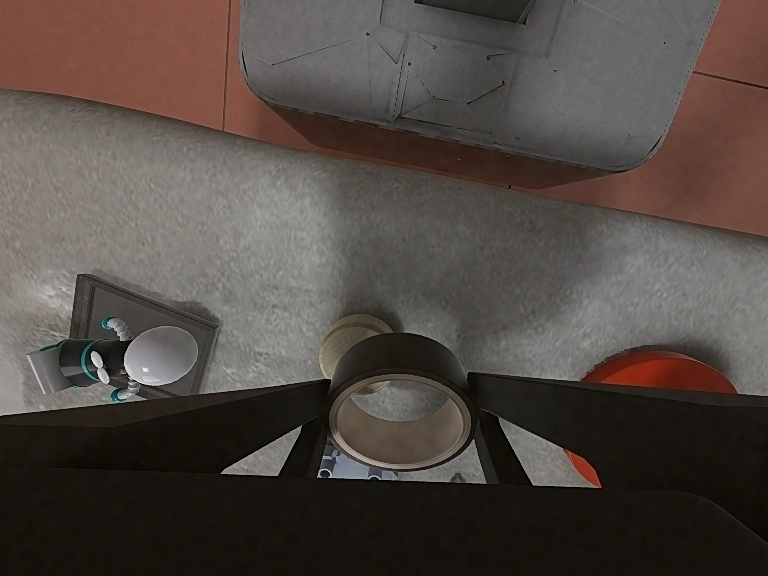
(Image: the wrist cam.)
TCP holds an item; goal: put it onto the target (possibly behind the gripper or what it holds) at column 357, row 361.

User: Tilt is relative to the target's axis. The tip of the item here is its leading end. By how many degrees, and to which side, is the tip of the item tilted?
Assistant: 2° to the left

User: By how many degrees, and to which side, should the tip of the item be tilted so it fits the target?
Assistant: 2° to the right

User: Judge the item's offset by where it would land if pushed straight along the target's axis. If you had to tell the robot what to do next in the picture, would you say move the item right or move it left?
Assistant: I'd say move it left.

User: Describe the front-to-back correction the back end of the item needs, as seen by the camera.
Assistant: Leaning toward the camera

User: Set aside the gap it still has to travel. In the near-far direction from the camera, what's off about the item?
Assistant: It's too far from the camera.

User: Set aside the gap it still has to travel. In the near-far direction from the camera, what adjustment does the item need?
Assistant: Move it nearer the camera.

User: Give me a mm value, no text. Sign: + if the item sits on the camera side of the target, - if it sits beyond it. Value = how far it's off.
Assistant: -2.7
